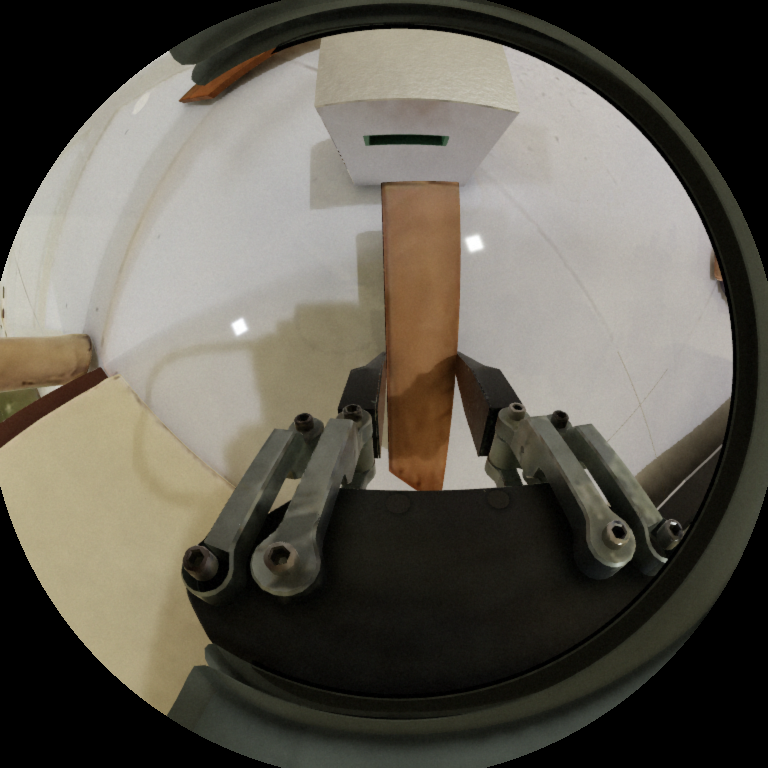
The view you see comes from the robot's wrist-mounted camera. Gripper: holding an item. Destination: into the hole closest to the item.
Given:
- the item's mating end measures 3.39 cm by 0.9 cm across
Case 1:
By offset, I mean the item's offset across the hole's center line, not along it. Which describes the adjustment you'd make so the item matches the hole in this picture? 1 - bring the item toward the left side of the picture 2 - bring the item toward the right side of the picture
1

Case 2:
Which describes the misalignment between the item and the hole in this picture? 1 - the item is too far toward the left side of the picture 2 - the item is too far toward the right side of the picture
2

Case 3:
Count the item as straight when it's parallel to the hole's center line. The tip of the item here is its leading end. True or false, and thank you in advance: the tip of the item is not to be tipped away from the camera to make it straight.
False
